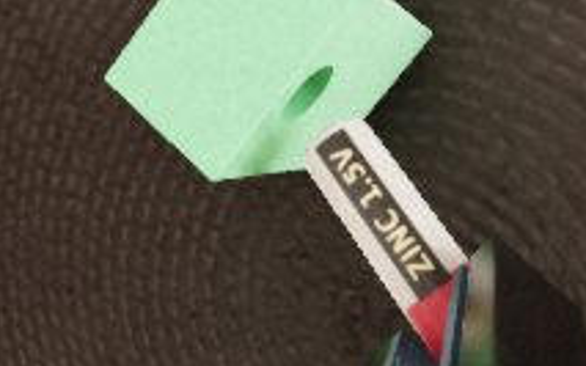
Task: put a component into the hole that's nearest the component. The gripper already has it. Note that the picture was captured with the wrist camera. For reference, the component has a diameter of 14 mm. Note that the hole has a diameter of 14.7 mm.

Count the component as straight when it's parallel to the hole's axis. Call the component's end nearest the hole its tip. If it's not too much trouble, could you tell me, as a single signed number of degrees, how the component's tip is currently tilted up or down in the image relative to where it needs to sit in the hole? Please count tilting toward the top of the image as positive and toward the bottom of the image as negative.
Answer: +11°

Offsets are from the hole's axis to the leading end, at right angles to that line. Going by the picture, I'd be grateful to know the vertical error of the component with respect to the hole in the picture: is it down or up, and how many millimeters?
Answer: Down, 3.2 mm

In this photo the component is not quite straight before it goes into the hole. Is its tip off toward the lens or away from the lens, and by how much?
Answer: Away from the lens, 15°

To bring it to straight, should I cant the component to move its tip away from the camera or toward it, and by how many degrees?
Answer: Tip toward the camera, 15°

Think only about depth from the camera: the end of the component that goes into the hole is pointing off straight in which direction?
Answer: Away from the camera
